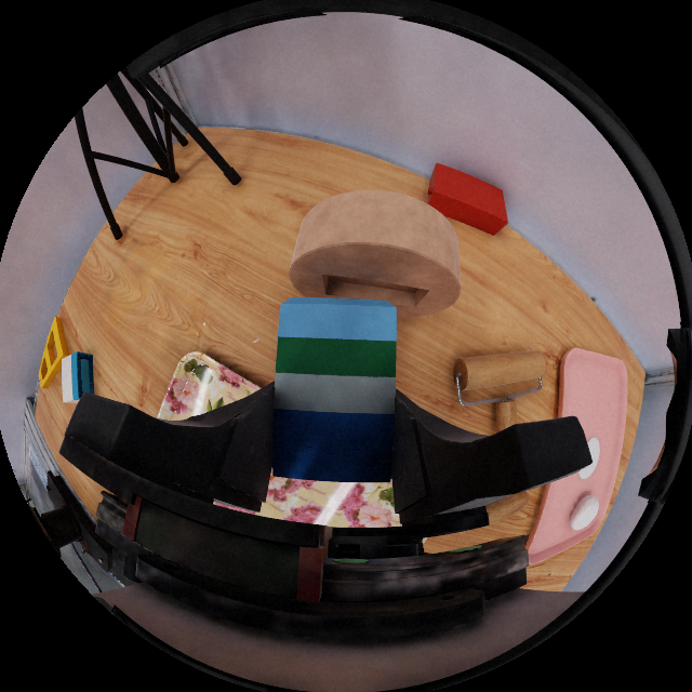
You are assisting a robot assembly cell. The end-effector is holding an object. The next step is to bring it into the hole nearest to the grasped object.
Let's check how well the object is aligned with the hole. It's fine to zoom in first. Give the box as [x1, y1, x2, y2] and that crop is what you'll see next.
[160, 190, 480, 510]
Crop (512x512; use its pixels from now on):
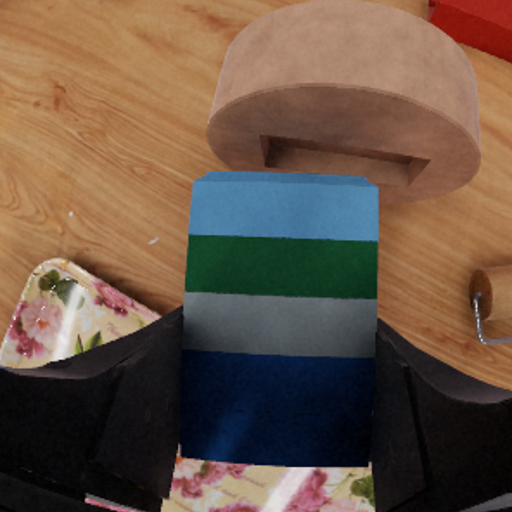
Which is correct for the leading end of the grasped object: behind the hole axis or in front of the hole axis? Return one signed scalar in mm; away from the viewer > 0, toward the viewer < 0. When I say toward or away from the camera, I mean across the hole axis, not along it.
-6.2
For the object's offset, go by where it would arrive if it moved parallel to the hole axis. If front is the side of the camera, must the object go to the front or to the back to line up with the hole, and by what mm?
To the back, 6.2 mm.
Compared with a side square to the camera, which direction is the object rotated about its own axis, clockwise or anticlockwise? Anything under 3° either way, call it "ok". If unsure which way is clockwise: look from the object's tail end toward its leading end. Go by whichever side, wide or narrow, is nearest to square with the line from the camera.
ok
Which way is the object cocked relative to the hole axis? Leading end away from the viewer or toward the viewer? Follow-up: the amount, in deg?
Toward, 0.3°
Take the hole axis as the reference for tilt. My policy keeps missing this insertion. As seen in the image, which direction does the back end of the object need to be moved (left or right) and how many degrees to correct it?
Left, 5.4 degrees
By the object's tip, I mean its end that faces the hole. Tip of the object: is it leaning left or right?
Left.
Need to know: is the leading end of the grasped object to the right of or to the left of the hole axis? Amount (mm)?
Left, 20.5 mm
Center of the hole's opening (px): [341, 162]
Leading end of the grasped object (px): [286, 184]
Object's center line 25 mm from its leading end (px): [283, 248]
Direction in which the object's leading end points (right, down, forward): [0.04, -0.99, 0.17]
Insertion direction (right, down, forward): [0.13, -0.98, 0.17]
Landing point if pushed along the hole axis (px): [291, 149]
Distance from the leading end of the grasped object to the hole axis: 21.4 mm
